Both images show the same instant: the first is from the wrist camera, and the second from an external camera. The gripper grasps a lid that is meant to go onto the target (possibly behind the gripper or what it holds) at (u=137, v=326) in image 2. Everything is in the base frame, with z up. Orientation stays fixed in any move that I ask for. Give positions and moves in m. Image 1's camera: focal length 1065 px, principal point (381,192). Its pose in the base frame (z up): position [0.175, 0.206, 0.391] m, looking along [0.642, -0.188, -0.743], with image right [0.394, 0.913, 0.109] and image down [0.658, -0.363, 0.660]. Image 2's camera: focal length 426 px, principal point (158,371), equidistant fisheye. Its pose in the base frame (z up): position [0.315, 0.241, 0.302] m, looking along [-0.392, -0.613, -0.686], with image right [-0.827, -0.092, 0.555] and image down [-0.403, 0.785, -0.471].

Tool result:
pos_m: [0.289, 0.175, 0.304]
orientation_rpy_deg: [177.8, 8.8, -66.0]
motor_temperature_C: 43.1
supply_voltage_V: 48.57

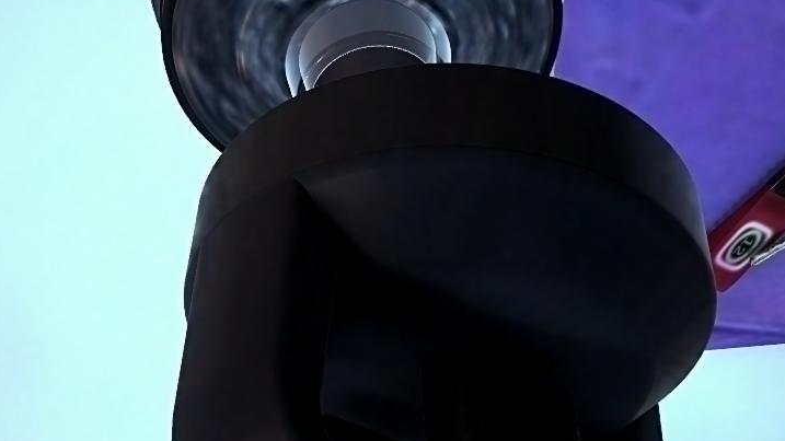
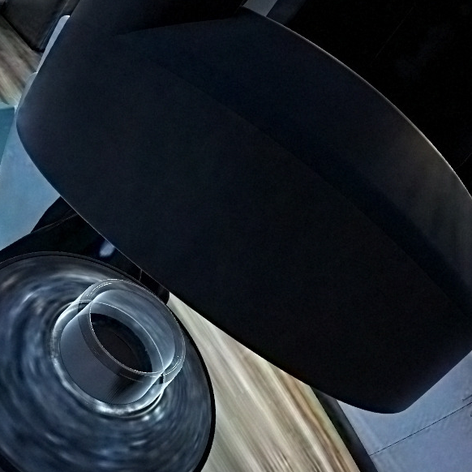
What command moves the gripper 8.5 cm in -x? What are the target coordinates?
[0.204, 0.175, 0.304]
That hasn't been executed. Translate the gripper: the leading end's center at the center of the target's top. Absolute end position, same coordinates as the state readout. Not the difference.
[0.286, 0.169, 0.266]
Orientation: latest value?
[177.8, 8.8, -66.0]
